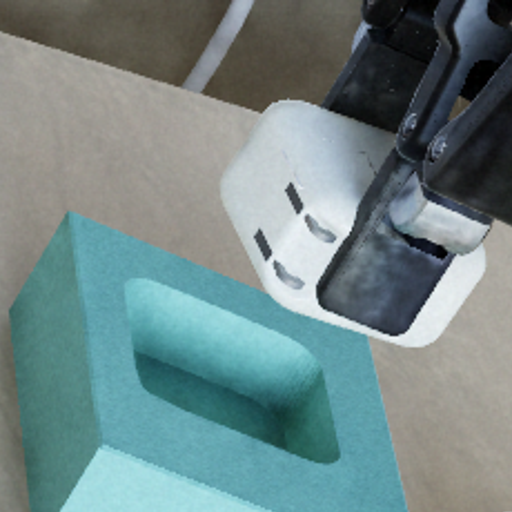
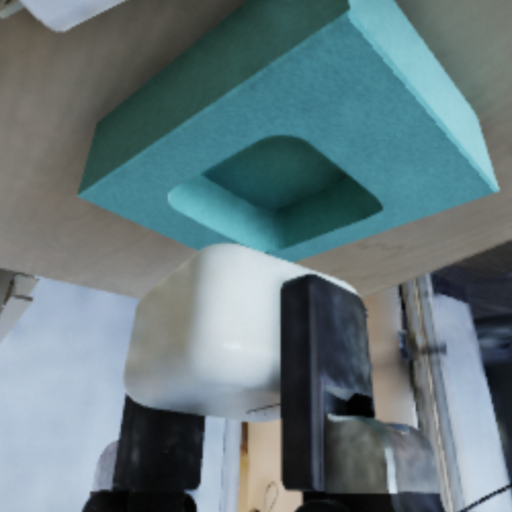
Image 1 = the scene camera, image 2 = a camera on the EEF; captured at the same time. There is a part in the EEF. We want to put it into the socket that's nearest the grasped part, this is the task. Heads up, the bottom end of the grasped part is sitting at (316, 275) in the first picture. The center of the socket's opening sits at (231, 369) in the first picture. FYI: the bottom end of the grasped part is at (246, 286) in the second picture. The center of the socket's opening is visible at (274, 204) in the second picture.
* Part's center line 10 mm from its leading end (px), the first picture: (341, 239)
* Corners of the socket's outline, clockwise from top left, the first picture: (120, 266), (318, 348), (344, 474), (139, 392)
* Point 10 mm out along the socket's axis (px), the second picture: (273, 234)
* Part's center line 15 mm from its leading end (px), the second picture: (243, 344)
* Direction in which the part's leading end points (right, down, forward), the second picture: [0.03, -0.83, 0.56]
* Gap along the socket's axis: 26.7 mm
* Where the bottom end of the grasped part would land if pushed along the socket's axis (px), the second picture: (250, 199)
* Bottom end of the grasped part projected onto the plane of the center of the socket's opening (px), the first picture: (256, 371)
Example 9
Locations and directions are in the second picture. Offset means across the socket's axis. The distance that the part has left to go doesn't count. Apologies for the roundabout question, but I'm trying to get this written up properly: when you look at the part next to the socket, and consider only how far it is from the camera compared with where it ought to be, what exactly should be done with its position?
Move it farther from the camera
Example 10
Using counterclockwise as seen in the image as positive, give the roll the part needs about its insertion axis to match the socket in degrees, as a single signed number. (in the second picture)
-14
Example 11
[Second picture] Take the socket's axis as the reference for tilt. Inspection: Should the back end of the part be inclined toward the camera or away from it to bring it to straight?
The back end should be inclined 2° away from the camera.
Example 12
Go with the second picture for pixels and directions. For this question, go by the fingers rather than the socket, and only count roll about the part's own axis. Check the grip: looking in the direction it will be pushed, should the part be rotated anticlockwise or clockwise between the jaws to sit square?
It should be rotated clockwise between the jaws.
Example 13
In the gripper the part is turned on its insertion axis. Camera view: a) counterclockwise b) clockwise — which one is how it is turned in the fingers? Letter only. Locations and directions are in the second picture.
a
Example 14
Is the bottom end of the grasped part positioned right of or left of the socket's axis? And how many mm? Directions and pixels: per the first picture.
4.7 mm right
